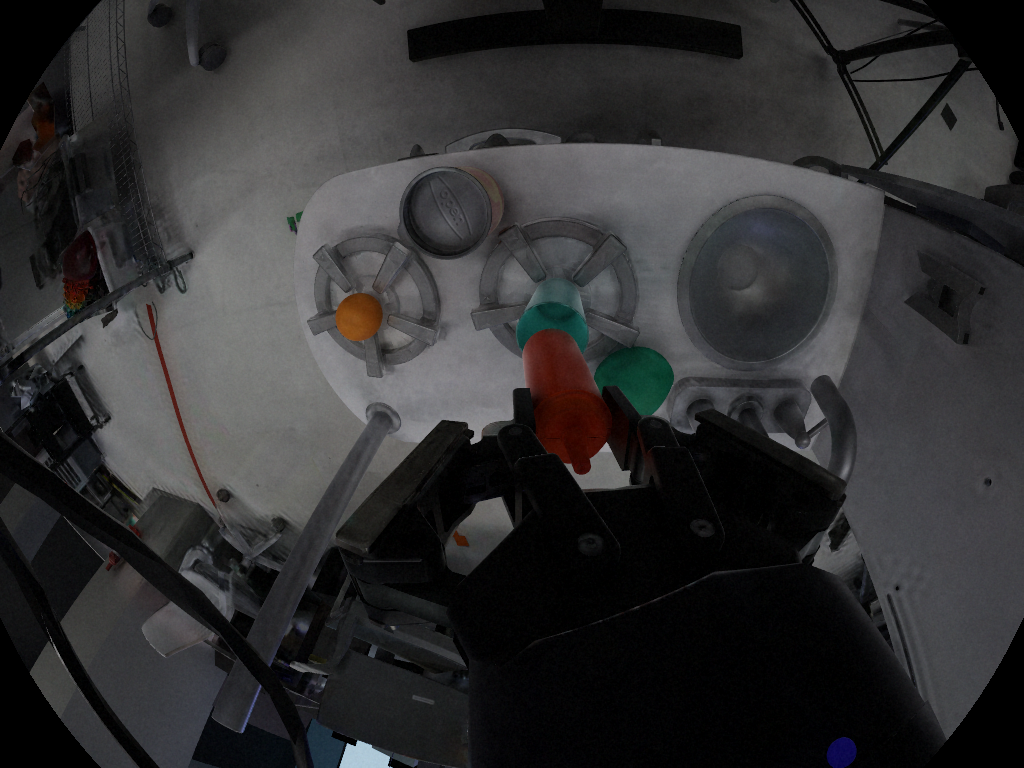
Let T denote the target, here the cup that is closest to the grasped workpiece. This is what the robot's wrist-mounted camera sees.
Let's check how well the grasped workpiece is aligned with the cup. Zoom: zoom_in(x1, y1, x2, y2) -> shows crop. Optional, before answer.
zoom_in(400, 270, 670, 540)
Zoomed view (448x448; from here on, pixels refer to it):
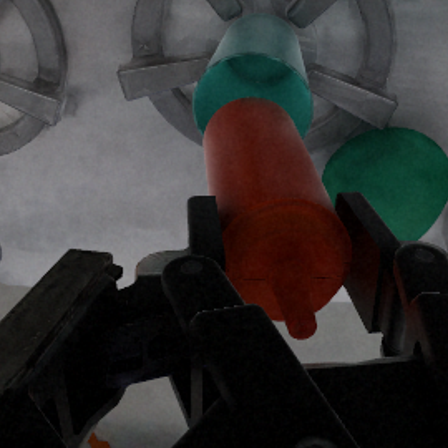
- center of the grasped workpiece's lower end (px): [250, 141]
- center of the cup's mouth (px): [252, 109]
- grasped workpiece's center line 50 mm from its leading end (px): [267, 201]
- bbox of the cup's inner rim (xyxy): [195, 55, 310, 159]
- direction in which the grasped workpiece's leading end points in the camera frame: [-0.01, -0.42, 0.91]
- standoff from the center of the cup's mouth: 23 mm
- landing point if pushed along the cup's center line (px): [253, 113]
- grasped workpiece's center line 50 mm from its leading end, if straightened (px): [239, 222]
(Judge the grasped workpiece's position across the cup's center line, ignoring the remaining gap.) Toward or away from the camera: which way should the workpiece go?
Toward the camera
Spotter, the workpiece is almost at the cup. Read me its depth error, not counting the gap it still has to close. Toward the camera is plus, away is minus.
-2 mm
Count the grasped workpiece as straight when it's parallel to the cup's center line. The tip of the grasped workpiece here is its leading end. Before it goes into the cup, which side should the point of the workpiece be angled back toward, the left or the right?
It should be angled back toward the right.
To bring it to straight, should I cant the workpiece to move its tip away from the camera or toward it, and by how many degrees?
Tip toward the camera, 10°
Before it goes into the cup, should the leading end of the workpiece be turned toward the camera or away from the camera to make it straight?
toward
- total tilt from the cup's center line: 13°
